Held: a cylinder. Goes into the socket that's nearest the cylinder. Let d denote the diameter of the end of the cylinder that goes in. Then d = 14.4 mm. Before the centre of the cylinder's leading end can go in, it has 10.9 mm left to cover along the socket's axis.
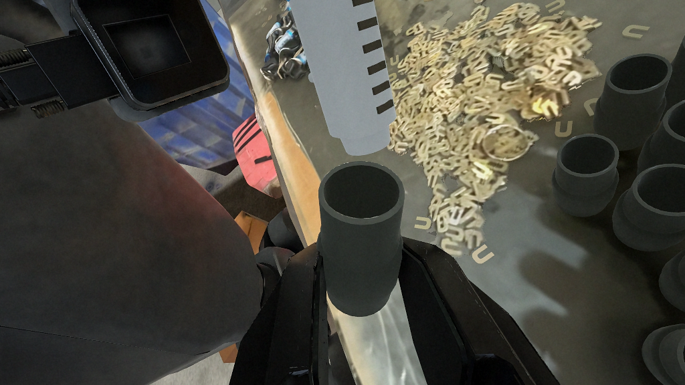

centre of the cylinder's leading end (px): (367, 145)
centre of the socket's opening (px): (361, 188)
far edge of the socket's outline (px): (362, 163)
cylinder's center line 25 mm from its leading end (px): (336, 20)
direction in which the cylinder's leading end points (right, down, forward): [0.27, 0.84, 0.46]
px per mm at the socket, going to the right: 4.2
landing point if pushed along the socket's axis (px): (366, 181)
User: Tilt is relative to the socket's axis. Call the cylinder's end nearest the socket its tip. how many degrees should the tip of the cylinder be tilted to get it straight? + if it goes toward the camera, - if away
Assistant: -16°
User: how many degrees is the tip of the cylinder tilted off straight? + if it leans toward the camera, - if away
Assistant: +16°
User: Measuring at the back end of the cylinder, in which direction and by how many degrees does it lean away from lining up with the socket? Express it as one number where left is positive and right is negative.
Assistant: +15°
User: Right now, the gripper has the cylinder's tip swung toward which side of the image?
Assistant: Right
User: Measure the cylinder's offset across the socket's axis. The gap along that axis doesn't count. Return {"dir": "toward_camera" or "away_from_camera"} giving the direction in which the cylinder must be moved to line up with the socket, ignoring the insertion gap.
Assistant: {"dir": "toward_camera"}
